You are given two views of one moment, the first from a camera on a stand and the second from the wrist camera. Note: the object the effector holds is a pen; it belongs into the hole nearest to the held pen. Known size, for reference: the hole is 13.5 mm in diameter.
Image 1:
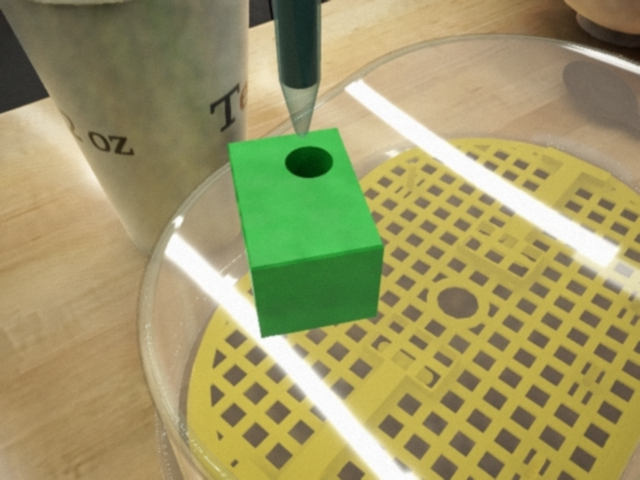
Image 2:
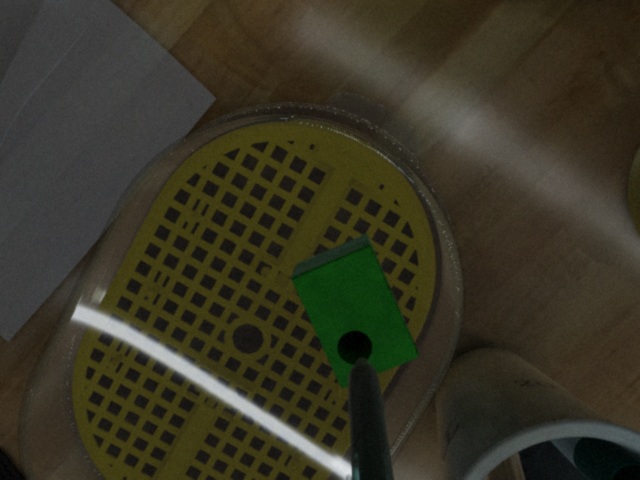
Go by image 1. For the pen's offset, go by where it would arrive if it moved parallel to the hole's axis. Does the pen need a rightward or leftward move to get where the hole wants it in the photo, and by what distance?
Rightward, 1.7 mm
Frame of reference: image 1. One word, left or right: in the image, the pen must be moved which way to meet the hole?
right
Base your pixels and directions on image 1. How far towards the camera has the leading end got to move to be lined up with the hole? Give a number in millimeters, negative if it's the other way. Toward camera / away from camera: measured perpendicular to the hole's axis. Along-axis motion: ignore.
3.6
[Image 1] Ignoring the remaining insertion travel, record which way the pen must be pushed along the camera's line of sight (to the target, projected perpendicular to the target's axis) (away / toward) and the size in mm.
Toward, 3.6 mm
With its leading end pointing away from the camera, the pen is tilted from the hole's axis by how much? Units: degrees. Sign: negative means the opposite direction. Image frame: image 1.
0
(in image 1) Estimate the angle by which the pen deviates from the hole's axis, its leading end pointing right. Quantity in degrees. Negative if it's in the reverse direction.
0
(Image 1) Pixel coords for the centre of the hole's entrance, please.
[309, 161]
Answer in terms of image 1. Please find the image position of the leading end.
[301, 135]
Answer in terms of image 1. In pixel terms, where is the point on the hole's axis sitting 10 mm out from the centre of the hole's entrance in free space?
[308, 133]
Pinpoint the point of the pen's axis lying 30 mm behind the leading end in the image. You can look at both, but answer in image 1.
[298, 34]
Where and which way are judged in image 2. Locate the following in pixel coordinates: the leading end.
[361, 360]
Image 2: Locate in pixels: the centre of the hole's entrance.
[354, 347]
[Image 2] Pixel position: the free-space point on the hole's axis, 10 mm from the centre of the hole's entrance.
[355, 356]
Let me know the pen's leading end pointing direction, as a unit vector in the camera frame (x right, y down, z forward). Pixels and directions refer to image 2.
[0.03, -0.15, 0.99]
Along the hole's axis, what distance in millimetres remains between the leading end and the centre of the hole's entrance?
6.5 mm
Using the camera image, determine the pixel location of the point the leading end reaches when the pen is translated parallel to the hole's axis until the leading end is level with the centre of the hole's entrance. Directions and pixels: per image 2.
[361, 355]
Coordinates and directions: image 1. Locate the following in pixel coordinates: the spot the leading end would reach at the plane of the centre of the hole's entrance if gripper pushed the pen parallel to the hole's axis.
[302, 153]
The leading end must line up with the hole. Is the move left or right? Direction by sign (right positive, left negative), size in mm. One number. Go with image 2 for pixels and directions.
-2.2
